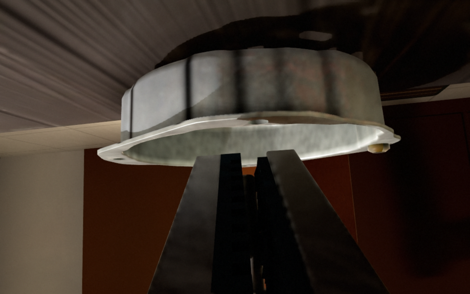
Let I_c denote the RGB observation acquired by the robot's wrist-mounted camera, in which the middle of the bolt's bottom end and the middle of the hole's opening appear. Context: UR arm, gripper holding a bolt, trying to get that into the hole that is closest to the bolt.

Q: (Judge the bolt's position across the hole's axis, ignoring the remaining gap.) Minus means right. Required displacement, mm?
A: -3.5 mm

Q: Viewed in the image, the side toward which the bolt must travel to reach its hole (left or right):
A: Right

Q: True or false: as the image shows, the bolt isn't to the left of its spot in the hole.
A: False

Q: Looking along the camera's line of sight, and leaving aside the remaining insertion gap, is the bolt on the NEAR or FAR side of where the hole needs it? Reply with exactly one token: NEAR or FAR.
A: FAR

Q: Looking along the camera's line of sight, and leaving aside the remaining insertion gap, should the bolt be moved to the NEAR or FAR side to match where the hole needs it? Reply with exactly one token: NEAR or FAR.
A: NEAR

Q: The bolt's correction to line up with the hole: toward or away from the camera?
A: Toward

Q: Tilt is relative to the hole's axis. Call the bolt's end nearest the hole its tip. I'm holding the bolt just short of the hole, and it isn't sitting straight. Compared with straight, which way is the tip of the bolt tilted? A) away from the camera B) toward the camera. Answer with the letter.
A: A

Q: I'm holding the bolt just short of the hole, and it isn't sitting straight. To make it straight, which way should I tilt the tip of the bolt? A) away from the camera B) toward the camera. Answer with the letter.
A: B
